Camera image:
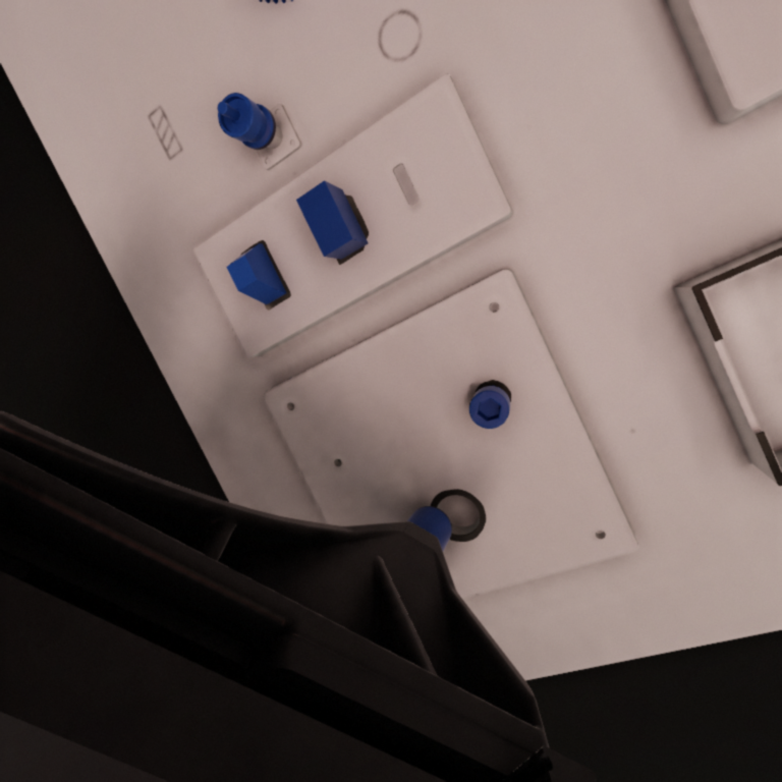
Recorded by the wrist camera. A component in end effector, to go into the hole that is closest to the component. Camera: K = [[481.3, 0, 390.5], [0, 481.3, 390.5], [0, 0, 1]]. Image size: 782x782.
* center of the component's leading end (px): (430, 526)
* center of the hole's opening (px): (457, 515)
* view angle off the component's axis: 27.0°
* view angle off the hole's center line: 27.5°
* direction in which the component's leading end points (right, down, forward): [0.33, -0.12, 0.94]
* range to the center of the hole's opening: 19.5 cm
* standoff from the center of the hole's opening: 11 mm
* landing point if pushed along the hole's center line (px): (436, 513)
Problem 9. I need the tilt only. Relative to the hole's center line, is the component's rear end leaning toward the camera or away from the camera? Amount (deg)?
toward, 3.3°
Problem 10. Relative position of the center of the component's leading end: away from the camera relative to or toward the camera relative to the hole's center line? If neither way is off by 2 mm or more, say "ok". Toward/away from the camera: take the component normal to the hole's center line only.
away
